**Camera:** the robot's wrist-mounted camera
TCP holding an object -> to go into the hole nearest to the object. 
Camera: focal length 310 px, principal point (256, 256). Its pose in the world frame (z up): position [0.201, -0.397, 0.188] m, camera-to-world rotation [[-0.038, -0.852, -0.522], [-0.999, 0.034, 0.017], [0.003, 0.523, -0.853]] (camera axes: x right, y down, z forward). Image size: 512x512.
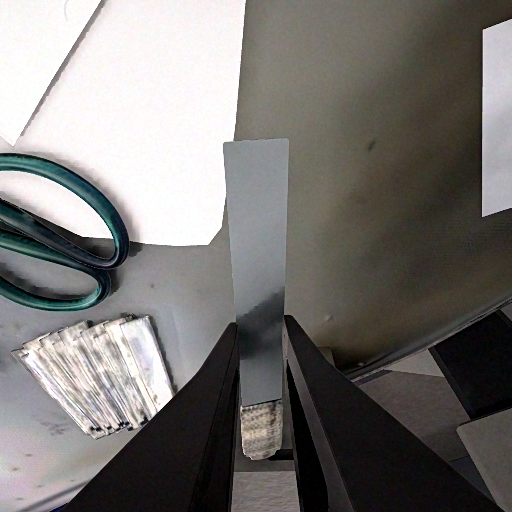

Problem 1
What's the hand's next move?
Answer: Roll the object 12 degrees clockwise, as seen from its tail end. Shift the object 0.0131 m to the right and 0.0071 m further from the camera. Then slide it straight in.
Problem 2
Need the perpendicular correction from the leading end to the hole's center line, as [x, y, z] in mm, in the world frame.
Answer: [0.0, -13.4, -6.4]
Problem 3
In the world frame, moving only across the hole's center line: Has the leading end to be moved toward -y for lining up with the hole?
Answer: Yes
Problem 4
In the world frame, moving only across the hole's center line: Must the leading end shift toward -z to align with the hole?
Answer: Yes
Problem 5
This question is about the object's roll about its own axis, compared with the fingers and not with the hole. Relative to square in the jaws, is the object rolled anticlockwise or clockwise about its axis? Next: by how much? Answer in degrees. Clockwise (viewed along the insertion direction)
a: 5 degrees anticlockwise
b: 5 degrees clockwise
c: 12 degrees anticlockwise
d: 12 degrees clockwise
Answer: c
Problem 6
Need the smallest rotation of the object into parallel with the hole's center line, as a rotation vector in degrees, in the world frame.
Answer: [0, -1, 1]
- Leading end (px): (262, 456)
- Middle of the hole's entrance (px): (288, 454)
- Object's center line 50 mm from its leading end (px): (261, 392)
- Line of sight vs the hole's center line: 26 degrees
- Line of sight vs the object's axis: 27 degrees
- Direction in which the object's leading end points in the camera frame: [0.02, 0.86, 0.51]
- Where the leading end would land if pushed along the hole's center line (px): (263, 468)
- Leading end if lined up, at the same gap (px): (288, 442)
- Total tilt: 1 degree
